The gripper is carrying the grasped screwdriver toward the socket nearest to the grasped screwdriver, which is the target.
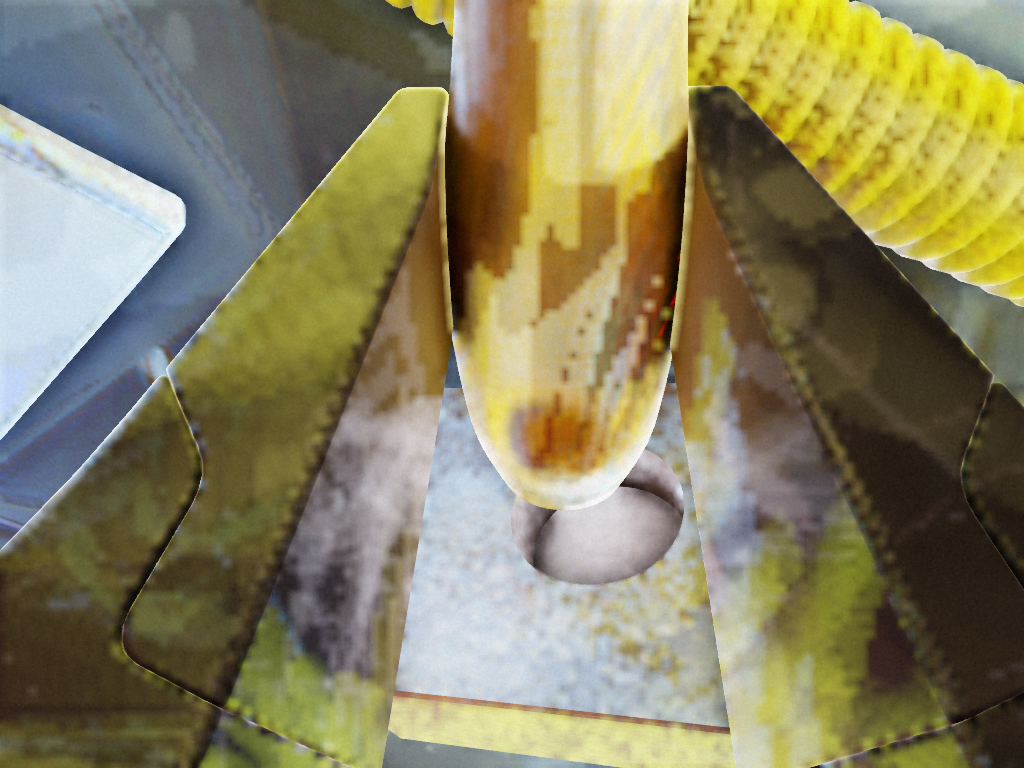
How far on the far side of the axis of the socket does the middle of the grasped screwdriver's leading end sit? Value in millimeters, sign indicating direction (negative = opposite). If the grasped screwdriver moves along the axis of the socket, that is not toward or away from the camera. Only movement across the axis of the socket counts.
-5

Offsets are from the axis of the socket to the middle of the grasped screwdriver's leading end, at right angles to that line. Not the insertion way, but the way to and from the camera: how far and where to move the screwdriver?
5 mm farther from the camera

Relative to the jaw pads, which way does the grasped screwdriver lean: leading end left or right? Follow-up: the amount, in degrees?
right, 2 degrees

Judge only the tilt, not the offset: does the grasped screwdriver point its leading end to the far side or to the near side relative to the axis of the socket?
near side

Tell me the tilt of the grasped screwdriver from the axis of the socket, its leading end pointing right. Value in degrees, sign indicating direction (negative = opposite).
-15

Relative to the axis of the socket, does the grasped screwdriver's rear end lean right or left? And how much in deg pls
right, 15 degrees
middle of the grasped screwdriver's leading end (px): [565, 477]
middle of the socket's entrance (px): [595, 508]
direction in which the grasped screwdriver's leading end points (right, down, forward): [0.05, 0.78, 0.62]
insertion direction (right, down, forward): [0.26, 0.61, 0.75]
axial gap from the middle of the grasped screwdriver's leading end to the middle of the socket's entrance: 16 mm
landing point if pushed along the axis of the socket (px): [592, 544]
